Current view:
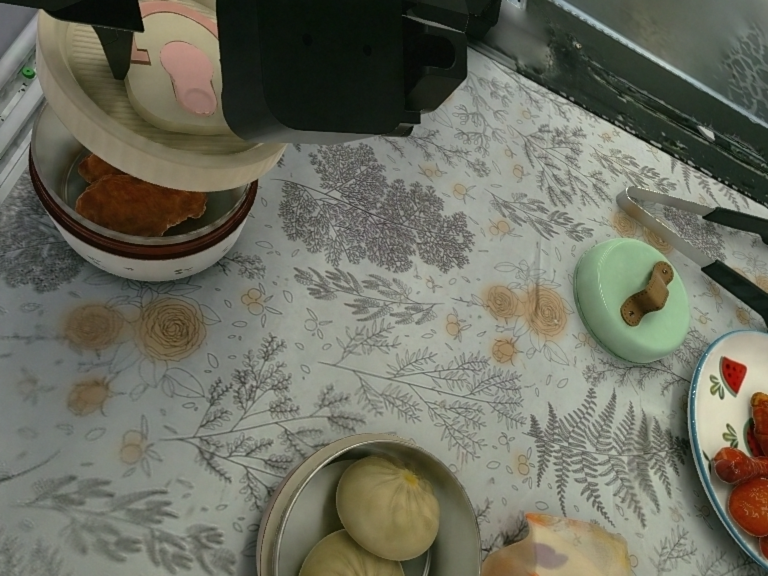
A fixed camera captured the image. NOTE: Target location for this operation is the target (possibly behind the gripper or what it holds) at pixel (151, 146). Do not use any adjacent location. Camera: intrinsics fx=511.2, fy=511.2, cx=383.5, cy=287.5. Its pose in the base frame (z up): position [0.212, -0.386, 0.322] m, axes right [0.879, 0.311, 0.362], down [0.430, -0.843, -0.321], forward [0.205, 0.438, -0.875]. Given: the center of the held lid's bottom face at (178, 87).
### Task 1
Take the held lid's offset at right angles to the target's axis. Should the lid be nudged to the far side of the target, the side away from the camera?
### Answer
No

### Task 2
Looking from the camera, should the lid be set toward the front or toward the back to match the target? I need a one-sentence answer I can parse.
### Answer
It should be set toward the front.

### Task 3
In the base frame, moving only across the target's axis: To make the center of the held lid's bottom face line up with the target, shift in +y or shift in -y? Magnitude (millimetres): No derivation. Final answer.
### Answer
-y, 19 mm

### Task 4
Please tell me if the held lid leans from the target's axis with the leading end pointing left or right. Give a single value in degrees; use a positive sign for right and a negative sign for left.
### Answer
-11

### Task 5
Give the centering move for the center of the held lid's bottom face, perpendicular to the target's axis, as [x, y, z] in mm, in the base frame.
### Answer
[-5.4, -18.6, 0.0]

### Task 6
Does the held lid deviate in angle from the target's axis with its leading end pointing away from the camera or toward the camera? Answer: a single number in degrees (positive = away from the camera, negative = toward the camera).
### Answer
-3

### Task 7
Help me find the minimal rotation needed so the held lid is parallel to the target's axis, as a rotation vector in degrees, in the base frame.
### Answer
[7, -8, 0]

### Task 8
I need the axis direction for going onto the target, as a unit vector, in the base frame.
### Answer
[0.00, 0.00, -1.00]
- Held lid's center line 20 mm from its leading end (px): (187, 59)
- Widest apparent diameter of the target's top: 227 px
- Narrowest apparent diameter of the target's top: 175 px
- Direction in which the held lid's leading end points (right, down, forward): [-0.52, 0.36, 0.78]
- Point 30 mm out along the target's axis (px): (149, 112)
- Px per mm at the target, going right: 2.0
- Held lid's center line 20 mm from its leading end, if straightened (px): (178, 59)
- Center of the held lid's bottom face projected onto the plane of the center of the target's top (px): (177, 127)
